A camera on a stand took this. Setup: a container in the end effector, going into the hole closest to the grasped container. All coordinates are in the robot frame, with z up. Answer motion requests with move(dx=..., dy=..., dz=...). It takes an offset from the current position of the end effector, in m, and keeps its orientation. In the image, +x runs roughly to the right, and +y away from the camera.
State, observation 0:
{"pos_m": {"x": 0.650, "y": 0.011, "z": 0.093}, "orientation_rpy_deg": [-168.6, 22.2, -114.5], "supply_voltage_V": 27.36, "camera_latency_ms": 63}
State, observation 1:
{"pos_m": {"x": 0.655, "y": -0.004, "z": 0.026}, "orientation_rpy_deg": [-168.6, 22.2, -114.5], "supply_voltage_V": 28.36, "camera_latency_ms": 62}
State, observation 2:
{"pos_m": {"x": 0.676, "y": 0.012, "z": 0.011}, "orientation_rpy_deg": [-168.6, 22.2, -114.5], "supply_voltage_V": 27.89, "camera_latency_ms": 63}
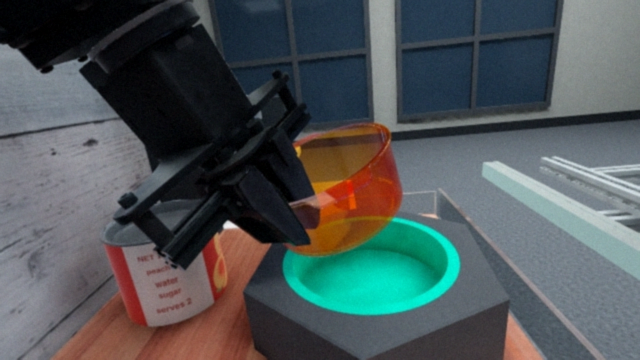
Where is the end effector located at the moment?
{"x": 0.676, "y": 0.012, "z": 0.011}

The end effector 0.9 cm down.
move(dx=0.000, dy=0.000, dz=-0.009)

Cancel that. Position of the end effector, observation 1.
{"x": 0.655, "y": -0.004, "z": 0.026}
